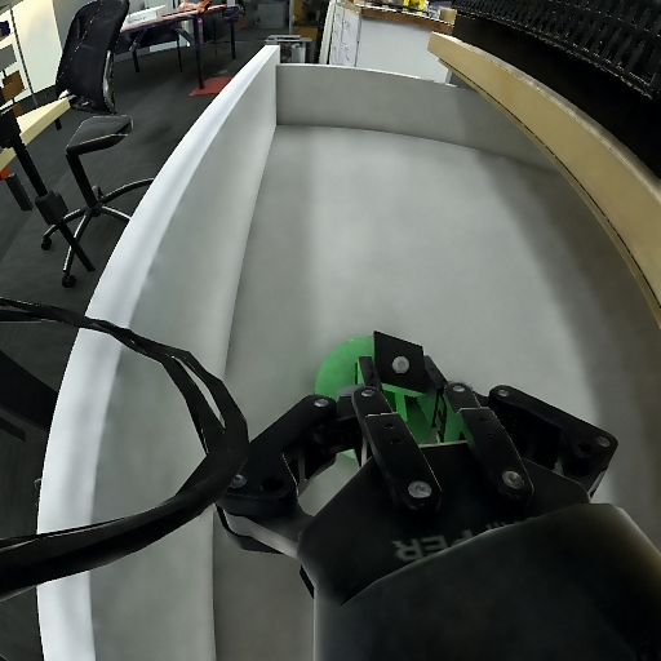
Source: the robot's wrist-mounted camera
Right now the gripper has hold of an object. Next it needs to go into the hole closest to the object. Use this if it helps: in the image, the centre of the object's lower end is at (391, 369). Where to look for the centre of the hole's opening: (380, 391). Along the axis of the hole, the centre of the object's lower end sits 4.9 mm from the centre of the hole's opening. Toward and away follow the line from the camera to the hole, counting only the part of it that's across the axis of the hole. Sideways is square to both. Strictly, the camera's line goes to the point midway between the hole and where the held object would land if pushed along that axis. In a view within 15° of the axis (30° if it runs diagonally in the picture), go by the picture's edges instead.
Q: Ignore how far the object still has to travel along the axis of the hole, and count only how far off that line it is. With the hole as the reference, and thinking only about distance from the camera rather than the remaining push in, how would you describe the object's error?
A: Further from the camera than the target

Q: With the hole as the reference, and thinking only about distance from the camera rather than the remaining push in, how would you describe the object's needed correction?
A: Closer to the camera

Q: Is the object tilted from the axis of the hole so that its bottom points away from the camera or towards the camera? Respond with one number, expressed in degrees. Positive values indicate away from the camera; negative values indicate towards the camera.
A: 16

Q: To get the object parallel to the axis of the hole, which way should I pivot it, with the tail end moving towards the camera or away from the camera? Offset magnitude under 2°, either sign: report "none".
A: Away

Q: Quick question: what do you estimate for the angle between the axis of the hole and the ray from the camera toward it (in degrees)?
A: 24

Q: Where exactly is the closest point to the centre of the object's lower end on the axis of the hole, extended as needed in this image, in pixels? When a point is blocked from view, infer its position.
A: (382, 388)

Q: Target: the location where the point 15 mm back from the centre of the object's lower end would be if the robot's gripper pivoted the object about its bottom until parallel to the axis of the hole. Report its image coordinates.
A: (398, 357)

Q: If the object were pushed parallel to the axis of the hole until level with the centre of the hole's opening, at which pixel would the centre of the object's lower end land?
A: (389, 373)
